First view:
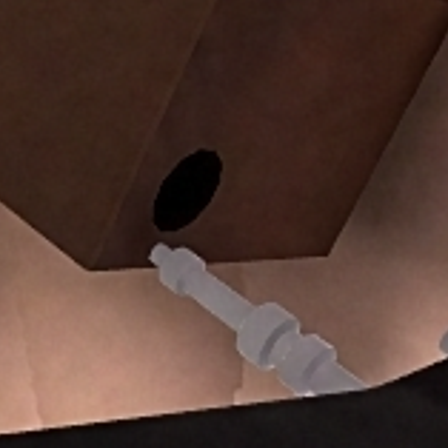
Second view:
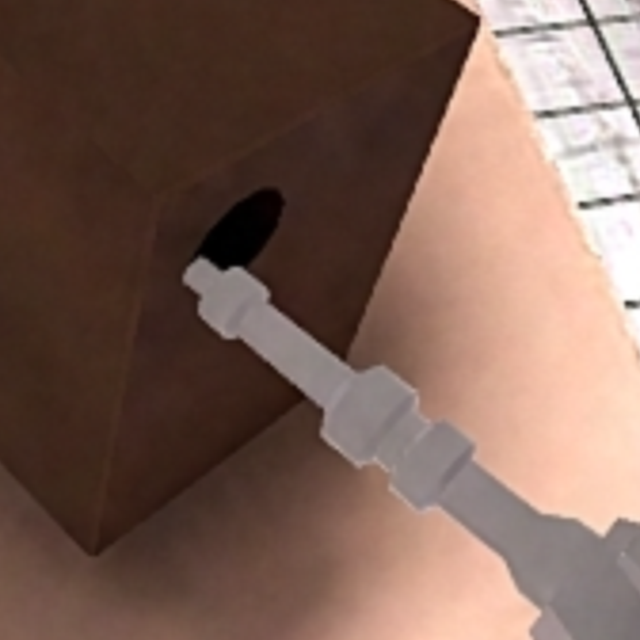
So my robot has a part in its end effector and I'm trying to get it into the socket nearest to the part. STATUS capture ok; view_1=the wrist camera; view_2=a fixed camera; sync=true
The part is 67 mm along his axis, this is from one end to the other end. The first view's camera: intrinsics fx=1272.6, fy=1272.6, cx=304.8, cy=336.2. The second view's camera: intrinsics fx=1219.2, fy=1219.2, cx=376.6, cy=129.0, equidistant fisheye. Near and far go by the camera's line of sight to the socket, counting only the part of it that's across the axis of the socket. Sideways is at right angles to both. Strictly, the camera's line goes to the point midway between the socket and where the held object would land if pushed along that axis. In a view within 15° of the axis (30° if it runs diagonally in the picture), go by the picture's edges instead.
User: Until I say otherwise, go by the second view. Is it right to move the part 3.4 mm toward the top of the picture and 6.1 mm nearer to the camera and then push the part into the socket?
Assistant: No. That move goes the wrong way. Move the part 3.4 mm toward the top of the picture and 6.1 mm further from the camera. Then slide it straight in.
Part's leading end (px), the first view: [157, 252]
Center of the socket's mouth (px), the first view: [187, 191]
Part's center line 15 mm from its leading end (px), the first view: [261, 330]
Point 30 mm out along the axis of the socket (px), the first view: [407, 352]
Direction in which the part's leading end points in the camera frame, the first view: [-0.74, -0.54, 0.40]
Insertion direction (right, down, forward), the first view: [-0.74, -0.56, 0.38]
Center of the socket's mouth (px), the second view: [236, 242]
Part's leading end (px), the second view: [194, 269]
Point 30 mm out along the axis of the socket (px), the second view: [552, 508]
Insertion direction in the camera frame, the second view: [-0.74, -0.57, 0.36]
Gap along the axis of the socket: 1.6 mm
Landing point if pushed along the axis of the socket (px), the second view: [179, 255]
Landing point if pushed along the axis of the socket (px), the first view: [146, 244]
